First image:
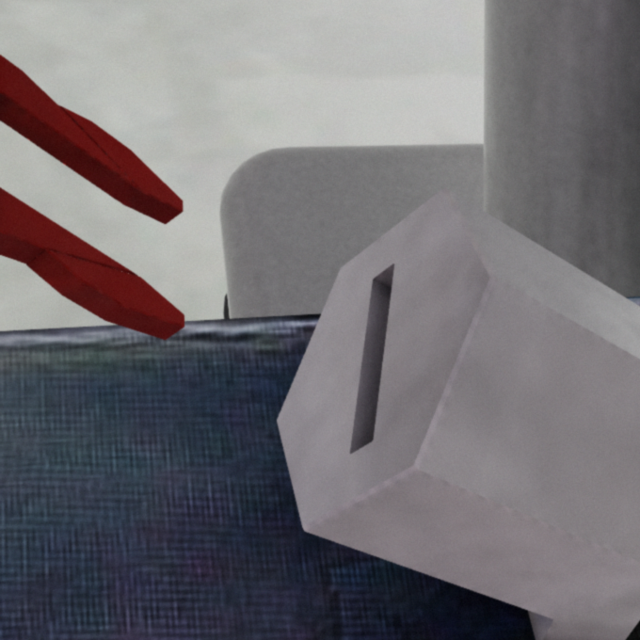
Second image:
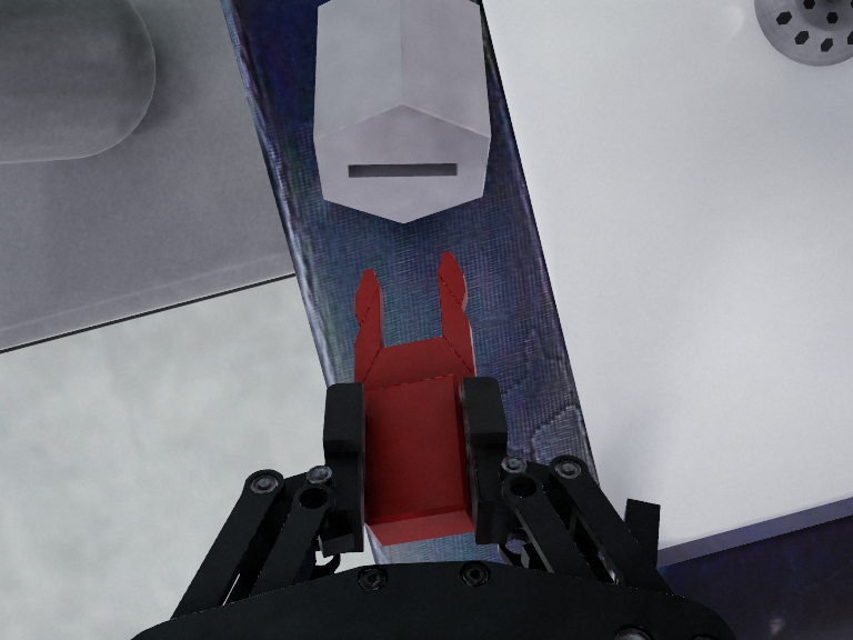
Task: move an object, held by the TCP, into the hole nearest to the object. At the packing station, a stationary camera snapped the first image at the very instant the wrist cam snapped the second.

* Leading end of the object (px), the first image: (175, 268)
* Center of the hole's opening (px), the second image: (403, 170)
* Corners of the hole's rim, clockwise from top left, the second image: (347, 164), (458, 163), (457, 175), (348, 177)
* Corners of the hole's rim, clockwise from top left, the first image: (372, 278), (394, 262), (373, 440), (349, 454)

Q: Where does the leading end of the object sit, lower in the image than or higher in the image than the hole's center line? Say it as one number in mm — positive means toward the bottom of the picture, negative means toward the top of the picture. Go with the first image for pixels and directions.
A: 0.9

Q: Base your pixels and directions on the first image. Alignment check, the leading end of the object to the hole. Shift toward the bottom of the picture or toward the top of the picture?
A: Up

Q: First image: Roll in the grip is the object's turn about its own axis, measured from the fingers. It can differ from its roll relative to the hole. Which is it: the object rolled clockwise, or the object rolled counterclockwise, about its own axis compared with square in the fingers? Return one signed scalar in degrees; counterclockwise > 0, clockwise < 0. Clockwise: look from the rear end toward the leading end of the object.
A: 15

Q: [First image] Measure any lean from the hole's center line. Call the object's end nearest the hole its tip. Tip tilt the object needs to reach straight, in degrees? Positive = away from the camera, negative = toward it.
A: -12°

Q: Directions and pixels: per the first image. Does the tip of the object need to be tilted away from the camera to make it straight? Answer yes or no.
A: no
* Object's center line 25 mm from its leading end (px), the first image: (3, 154)
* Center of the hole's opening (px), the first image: (372, 355)
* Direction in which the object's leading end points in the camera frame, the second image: [-0.05, -0.76, 0.65]

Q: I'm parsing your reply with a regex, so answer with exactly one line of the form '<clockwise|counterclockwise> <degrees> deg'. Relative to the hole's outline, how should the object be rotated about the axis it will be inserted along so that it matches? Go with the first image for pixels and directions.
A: clockwise 15 deg

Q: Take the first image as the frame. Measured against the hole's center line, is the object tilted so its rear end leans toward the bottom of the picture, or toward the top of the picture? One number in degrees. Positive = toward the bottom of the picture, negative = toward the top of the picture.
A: -8

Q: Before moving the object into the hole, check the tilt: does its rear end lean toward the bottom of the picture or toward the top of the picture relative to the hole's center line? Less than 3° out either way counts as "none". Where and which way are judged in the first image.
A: Up
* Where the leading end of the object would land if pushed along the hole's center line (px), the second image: (406, 170)
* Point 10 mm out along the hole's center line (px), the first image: (314, 327)
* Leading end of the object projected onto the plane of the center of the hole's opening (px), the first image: (371, 361)
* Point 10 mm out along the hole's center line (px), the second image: (403, 199)
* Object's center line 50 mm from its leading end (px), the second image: (417, 421)
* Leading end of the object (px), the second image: (408, 264)
